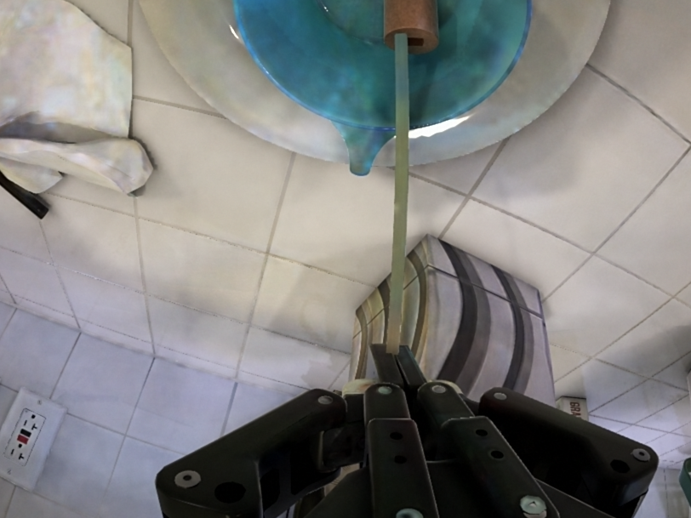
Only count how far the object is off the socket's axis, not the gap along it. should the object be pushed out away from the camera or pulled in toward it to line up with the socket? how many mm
pushed out away from the camera, 7 mm

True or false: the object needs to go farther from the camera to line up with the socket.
True

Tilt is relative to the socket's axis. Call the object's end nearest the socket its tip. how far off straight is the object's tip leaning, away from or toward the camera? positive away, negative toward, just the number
-7°

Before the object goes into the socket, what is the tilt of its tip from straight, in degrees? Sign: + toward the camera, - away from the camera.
+7°

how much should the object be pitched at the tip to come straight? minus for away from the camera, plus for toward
-7°

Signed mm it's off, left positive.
4 mm

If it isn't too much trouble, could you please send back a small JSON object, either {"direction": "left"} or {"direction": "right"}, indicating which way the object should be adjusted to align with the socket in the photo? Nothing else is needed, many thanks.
{"direction": "right"}

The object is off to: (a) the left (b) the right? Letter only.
a
